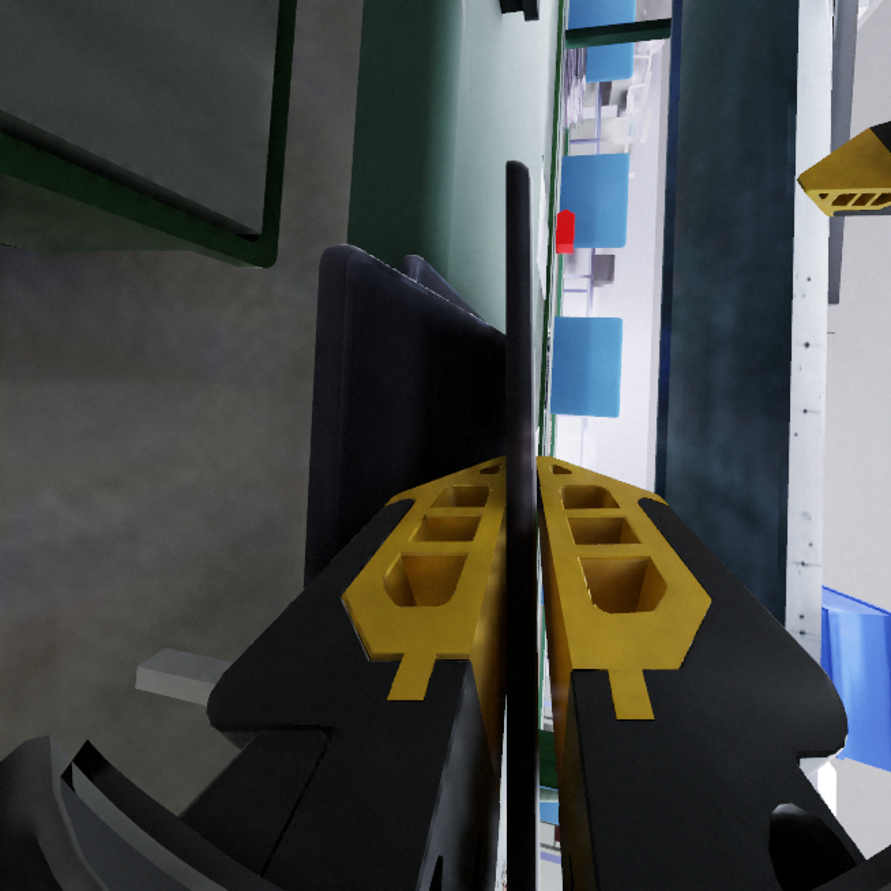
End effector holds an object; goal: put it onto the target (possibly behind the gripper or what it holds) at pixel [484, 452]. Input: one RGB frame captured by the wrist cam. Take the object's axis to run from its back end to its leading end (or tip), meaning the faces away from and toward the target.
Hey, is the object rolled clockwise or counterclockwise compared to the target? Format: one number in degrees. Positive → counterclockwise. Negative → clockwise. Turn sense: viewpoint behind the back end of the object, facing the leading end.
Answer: -5
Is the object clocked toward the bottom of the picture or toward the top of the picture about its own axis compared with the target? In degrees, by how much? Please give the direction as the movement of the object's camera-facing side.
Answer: Up, 5 degrees
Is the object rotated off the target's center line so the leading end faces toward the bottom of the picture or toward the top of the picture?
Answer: Down
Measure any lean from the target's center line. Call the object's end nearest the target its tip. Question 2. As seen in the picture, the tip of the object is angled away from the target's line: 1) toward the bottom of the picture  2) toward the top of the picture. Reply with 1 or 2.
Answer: 1
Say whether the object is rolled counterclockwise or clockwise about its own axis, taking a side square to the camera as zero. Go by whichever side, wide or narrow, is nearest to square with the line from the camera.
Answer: Counterclockwise
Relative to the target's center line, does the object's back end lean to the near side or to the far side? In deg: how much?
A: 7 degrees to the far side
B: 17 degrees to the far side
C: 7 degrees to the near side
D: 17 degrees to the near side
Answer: A
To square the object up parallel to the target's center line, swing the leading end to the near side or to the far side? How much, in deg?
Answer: Far side, 7 degrees
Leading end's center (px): [519, 434]
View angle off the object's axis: 89 degrees
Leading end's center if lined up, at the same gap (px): [518, 455]
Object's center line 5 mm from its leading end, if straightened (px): [527, 434]
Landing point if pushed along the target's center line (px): [486, 431]
